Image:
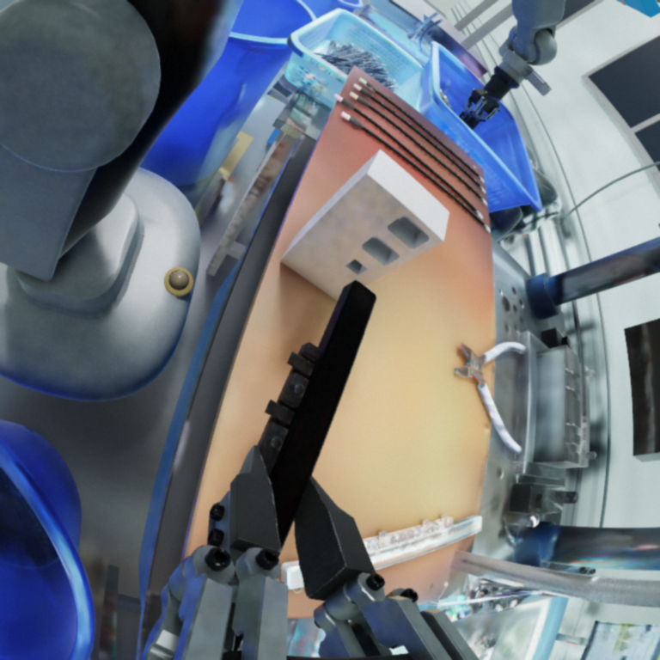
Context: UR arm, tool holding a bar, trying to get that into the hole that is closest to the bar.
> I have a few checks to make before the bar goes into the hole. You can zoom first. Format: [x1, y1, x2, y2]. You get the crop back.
[240, 190, 460, 410]
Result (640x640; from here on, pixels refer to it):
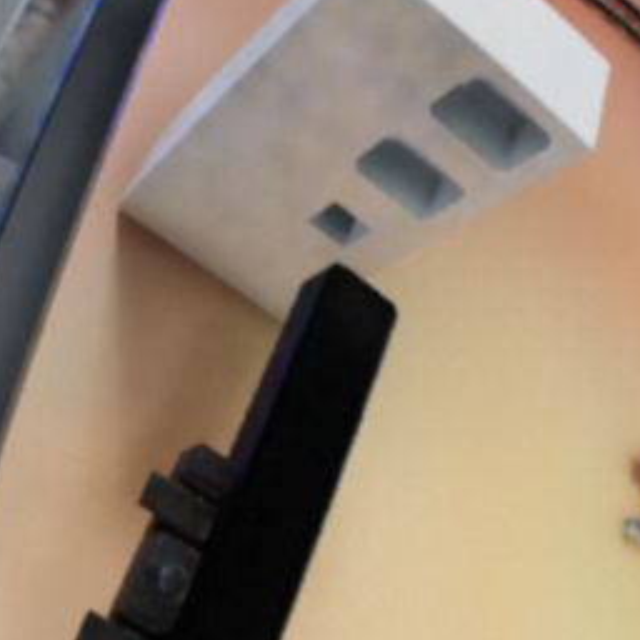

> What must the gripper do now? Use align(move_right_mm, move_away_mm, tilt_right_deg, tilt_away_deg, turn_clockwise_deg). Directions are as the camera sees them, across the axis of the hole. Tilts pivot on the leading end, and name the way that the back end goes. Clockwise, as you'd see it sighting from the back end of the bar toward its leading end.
align(2.0, -3.5, 0, 1, -1)

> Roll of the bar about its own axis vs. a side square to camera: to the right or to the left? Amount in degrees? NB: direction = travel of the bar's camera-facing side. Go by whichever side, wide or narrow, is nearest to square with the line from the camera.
Right, 26 deg

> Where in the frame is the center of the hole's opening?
(408, 179)

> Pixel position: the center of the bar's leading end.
(353, 291)

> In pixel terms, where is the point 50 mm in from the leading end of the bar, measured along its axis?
(257, 536)

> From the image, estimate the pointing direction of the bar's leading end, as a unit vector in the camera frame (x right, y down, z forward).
[0.34, -0.81, 0.48]

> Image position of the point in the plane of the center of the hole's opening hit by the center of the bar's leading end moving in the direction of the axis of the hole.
(394, 186)

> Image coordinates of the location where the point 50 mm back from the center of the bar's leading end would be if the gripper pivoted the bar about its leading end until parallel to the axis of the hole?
(255, 538)
